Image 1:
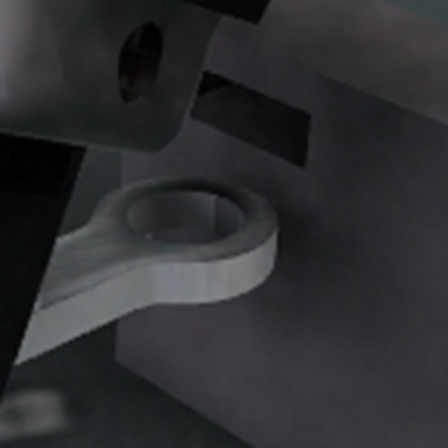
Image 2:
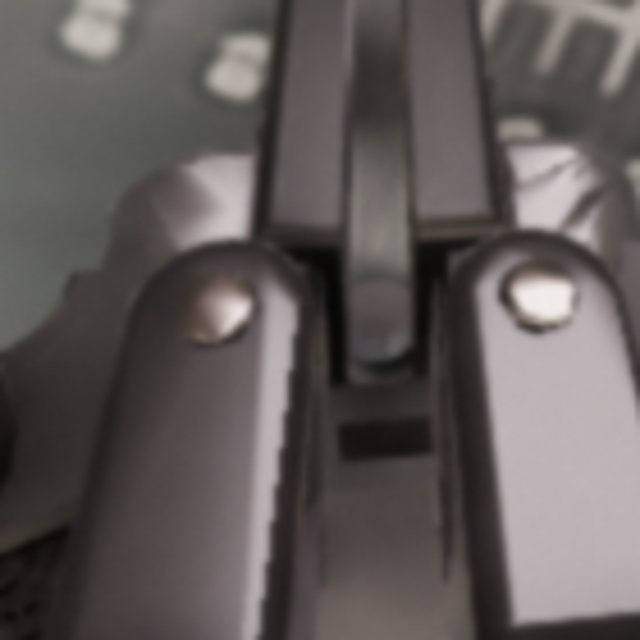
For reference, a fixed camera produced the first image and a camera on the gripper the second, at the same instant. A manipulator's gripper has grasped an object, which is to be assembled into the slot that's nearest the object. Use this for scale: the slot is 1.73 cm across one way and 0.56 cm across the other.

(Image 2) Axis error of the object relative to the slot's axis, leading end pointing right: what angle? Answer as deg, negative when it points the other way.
-4
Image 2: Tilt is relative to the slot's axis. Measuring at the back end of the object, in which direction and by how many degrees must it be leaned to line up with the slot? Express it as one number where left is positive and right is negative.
+4°
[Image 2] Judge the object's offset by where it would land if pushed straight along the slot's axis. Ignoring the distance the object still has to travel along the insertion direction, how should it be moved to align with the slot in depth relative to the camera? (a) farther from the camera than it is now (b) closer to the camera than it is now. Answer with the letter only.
b
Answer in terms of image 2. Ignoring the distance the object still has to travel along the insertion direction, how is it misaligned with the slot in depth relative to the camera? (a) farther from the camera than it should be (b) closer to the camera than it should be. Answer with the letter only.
a
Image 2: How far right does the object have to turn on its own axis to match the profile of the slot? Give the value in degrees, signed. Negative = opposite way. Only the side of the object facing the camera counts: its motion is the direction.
-1
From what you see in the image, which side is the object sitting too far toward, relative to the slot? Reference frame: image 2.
The left
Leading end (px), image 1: (251, 209)
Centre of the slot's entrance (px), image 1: (236, 110)
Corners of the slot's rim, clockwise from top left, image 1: (171, 55), (311, 114), (305, 169), (168, 107)
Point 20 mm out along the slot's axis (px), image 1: (74, 176)
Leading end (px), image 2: (376, 372)
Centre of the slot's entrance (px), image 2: (414, 436)
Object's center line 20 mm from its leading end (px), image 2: (376, 216)
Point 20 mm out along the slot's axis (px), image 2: (402, 271)
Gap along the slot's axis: 2 mm
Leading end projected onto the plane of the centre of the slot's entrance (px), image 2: (377, 386)
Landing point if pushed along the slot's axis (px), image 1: (263, 203)
